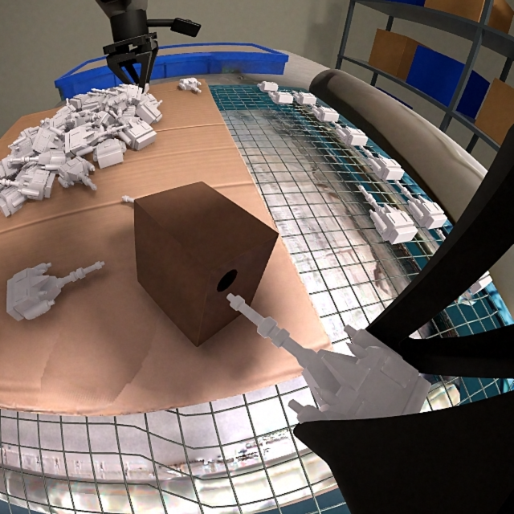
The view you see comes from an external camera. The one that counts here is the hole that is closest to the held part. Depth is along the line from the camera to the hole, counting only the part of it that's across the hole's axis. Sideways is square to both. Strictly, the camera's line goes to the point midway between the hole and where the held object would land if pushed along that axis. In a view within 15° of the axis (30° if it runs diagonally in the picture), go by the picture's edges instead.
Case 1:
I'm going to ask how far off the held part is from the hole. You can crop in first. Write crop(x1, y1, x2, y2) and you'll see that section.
crop(180, 220, 350, 390)
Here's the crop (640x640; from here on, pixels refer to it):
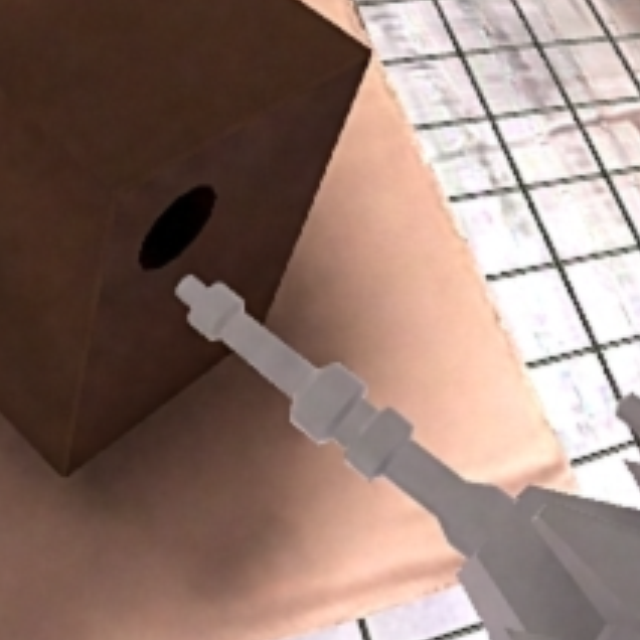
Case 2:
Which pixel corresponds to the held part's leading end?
(183, 284)
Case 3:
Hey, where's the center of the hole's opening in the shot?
(178, 228)
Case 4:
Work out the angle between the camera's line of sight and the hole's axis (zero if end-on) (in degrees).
67°
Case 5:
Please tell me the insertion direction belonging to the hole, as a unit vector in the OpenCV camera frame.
[-0.74, -0.57, 0.36]
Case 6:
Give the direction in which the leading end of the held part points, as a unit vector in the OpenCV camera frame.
[-0.76, -0.55, 0.35]
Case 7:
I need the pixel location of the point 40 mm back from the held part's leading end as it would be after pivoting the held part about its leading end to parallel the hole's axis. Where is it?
(557, 596)
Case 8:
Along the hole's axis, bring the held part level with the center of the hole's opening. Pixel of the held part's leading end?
(132, 238)
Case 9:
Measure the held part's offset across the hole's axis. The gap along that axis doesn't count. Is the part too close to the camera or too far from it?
Too close
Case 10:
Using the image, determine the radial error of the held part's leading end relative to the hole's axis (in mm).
7 mm
